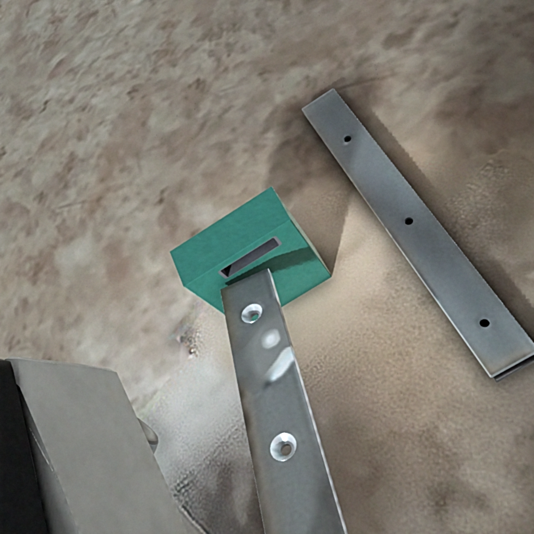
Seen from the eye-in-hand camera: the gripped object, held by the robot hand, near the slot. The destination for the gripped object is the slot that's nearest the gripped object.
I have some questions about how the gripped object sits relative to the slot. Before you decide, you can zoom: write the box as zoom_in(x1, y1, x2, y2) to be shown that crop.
zoom_in(130, 160, 460, 490)
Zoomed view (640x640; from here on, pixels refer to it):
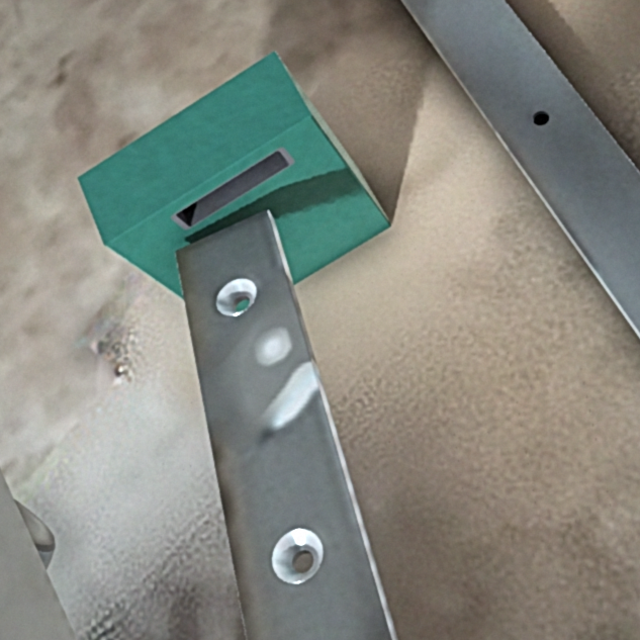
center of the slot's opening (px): (233,189)
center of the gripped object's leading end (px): (224,234)
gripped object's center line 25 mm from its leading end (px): (243,316)
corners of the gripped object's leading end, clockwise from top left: (173,250), (267,207), (274,219), (182,261)
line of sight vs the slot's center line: 57.4°
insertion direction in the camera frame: [-0.39, -0.76, 0.51]
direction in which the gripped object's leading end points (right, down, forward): [-0.19, -0.67, 0.72]
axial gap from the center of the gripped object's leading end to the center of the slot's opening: 5 mm
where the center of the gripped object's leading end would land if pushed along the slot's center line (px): (216,219)
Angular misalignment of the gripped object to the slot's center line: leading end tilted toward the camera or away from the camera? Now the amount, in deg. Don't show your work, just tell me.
away, 15.2°
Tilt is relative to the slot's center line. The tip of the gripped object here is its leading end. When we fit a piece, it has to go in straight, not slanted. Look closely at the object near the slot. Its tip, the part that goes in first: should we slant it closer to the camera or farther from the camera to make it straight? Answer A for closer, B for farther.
A
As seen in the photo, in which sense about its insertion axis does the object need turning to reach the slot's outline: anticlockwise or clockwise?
anticlockwise
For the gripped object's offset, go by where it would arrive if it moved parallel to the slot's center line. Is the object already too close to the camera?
No
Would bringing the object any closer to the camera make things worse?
No
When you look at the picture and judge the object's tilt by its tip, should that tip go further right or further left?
The tip should go further left.
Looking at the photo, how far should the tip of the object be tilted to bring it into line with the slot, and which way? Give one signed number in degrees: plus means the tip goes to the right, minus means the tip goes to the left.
-8.3°
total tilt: 17.3°
